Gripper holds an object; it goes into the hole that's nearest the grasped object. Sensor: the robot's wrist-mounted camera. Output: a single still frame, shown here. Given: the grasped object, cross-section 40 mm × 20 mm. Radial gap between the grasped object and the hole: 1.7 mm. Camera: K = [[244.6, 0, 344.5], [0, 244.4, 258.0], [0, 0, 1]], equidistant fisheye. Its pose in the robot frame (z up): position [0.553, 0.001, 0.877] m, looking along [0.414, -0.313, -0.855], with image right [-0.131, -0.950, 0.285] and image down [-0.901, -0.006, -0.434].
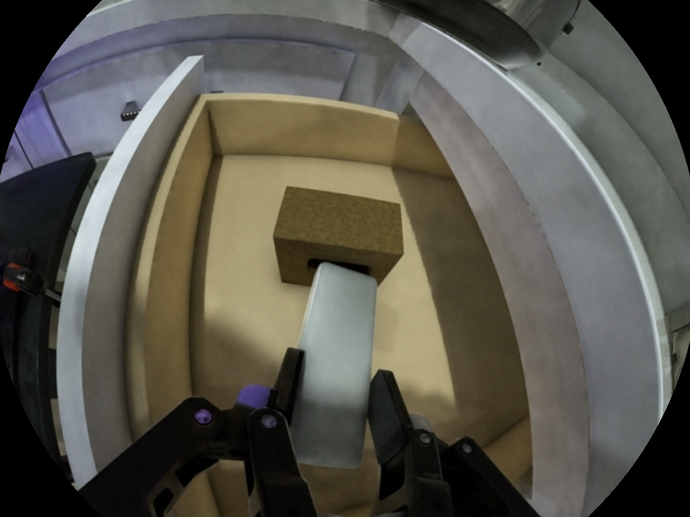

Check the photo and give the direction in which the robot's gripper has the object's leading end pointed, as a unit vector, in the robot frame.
[0.92, -0.32, -0.22]
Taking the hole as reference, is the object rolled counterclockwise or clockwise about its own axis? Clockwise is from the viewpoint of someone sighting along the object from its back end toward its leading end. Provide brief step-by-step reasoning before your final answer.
Across its leading end, its midline runs from (319, 266) to (371, 283)
Matched to the hole, that would run from (318, 269) to (373, 281)
So it's rolled about 9° clockwise
Answer: Clockwise
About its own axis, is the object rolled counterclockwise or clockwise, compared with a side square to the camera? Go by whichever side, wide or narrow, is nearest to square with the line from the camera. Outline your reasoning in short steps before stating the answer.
Across its leading end, its midline runs from (319, 266) to (371, 283)
Square to the camera, that would run from (318, 271) to (373, 279)
So it's rolled about 15° clockwise
Answer: Clockwise
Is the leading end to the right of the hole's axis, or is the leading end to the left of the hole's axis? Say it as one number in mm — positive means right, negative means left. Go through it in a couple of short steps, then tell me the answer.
Leading end at (346, 275), hole at (339, 269)
Gap along the axis ≈ 3.9 mm
Pushed straight in, it lands at (346, 270)
Its miss has a component of 7.6 px right
Scale that way ≈ 1.49 px/mm
Offset = 7.6 / 1.49 = 5.1 mm
Answer: 5.1
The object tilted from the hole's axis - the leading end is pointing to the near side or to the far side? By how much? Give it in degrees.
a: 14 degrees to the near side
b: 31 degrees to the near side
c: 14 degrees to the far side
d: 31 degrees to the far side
c
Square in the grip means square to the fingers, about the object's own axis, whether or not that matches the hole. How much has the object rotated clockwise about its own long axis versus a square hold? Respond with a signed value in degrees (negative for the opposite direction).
0
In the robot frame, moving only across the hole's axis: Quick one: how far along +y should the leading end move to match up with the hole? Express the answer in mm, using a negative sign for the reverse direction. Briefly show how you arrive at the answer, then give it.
Move right ≈ -5.1 mm, along [-0.20, -0.95, 0.25]
Move to the far side ≈ 0.3 mm, along [-0.05, -0.24, -0.97]
y: -5.1 × -0.95 + 0.3 × -0.24 = 4.8 mm
Answer: 4.8
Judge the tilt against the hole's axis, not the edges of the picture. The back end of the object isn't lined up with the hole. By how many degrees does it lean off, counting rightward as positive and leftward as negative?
-4°
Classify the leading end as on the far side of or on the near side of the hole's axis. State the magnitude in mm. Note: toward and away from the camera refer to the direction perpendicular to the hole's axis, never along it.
Near side, 0.3 mm
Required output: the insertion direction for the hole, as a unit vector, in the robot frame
[0.98, -0.21, 0.00]
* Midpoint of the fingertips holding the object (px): (336, 371)
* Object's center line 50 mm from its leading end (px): (335, 345)
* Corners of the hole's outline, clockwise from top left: (307, 257), (375, 266), (366, 280), (306, 272)
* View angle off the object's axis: 52 degrees
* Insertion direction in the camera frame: [0.07, -0.88, 0.47]
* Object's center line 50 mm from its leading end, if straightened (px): (340, 351)
